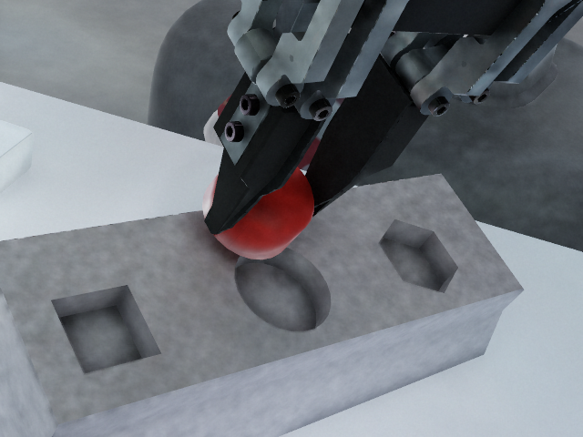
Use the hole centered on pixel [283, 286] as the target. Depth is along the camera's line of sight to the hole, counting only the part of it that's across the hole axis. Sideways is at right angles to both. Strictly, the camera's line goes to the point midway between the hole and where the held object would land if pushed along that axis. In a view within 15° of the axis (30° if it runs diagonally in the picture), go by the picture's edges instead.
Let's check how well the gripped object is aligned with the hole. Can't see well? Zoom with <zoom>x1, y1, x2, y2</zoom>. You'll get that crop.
<zoom>80, 50, 380, 350</zoom>
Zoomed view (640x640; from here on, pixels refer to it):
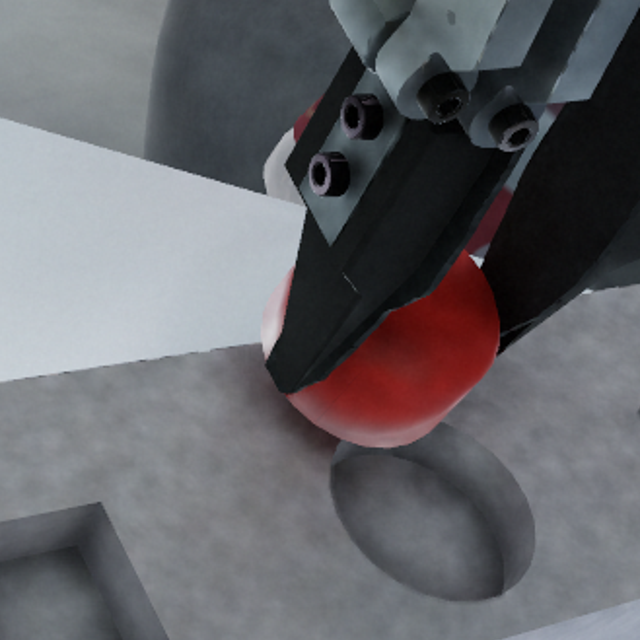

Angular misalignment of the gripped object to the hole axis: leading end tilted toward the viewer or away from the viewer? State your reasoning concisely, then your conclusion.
Leading end at (357, 355)
10 mm back along its center line: (388, 320)
If it were straight, that would be at (384, 312)
The difference has a component of 3.7 px toward the viewer
At about 4.58 px/mm, that's 3.7 / 4.58 = 0.8 mm
Its back end leans asin(0.8 / 10) = 5° that way, so its leading end points away from the viewer
Final answer: Away

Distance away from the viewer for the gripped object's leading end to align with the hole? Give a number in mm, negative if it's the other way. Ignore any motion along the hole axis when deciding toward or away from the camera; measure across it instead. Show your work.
Leading end at (357, 355), hole at (434, 505)
Gap along the axis ≈ 6.3 mm
Pushed straight in, it lands at (340, 381)
Its miss has a component of 48.3 px away from the viewer
Scale that way ≈ 4.73 px/mm
Offset = 48.3 / 4.73 = 10.2 mm
Final answer: -10.2

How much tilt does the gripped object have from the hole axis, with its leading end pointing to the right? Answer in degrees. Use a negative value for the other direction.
-6

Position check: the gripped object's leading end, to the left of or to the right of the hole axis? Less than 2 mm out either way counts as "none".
Left

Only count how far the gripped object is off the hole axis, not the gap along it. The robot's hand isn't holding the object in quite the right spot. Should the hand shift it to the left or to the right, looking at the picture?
It should shift it to the right.

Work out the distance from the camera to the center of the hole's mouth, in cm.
29.0 cm

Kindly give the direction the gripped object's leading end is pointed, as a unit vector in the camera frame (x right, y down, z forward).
[-0.48, 0.51, 0.71]

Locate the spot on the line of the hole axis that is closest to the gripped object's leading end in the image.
(452, 480)

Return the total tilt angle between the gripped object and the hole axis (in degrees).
8
